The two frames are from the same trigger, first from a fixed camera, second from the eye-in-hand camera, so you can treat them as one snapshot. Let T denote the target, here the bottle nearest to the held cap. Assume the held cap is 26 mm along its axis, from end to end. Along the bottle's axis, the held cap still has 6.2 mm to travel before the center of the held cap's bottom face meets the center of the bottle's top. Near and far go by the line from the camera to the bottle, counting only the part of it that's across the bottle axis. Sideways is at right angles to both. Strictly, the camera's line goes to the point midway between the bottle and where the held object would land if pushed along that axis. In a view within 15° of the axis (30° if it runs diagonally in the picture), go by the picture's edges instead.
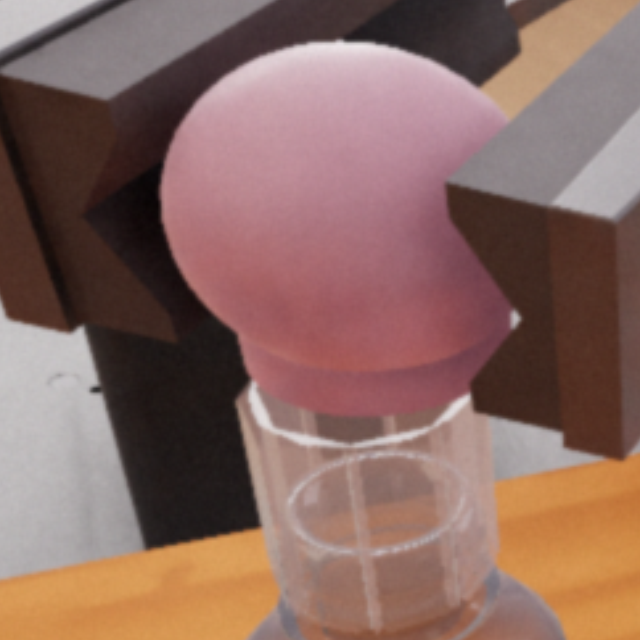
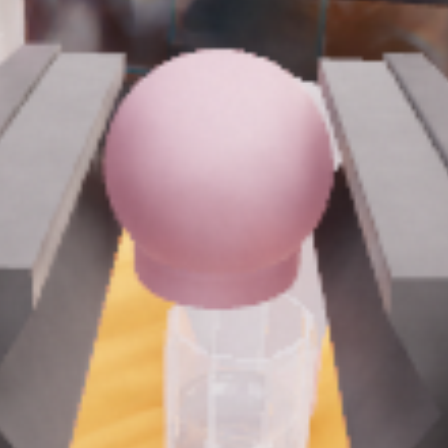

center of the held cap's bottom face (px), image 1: [383, 346]
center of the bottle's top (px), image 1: [364, 387]
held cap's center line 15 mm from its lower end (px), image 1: [363, 188]
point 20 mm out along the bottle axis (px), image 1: [336, 181]
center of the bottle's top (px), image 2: [241, 319]
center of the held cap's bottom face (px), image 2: [216, 267]
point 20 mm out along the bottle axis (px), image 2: [249, 166]
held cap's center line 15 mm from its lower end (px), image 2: [219, 148]
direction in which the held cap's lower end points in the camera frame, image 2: [-0.03, 0.92, 0.40]
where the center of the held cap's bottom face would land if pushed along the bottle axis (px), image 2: [214, 311]
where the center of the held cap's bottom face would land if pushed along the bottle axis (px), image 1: [391, 406]
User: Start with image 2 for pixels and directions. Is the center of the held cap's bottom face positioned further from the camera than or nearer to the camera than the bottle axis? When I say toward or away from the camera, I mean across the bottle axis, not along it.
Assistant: further
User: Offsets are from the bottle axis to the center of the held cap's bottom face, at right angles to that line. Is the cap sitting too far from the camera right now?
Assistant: Yes
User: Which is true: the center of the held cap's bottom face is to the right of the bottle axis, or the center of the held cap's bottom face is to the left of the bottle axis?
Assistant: left
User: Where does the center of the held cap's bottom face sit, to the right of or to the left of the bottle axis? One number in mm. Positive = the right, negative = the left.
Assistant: -3
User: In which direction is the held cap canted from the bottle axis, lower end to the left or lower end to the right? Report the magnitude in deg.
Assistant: right, 1 degree
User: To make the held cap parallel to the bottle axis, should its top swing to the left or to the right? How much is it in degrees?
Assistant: right, 1 degree
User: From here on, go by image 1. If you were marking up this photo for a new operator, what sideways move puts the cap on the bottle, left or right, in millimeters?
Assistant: Left, 2 mm
